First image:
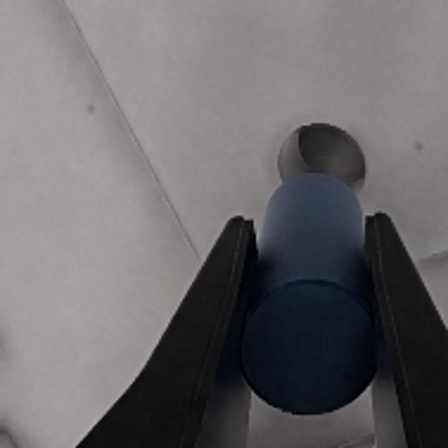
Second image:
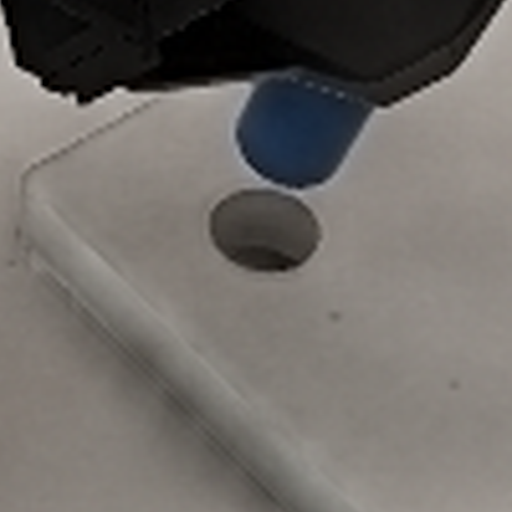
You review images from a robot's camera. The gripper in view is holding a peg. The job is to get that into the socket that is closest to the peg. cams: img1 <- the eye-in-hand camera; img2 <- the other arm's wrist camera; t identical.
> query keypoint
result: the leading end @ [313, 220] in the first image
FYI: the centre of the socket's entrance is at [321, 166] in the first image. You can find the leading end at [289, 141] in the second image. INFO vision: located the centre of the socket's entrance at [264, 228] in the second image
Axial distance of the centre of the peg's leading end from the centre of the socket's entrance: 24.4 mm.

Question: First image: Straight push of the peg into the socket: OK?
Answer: Not yet. Tilt the peg's back end 14.8° left and 6.3° toward the bottom of the picture, pivoting on its leading end. Move the peg 0.0051 m left. Then guide it straight in.
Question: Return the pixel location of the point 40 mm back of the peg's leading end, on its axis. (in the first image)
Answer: [311, 316]
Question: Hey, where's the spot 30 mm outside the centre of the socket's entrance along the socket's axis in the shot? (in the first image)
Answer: [272, 231]
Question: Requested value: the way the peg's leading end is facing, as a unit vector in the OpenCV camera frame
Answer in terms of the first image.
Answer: [-0.09, -0.14, 0.99]
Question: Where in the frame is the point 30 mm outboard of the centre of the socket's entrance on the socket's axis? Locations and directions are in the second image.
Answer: [282, 88]
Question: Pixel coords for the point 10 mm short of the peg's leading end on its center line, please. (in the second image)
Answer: [308, 104]
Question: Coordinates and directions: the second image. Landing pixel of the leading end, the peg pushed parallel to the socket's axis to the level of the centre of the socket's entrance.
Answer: [274, 253]
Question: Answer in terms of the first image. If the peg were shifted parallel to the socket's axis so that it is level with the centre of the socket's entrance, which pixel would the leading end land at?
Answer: [348, 169]
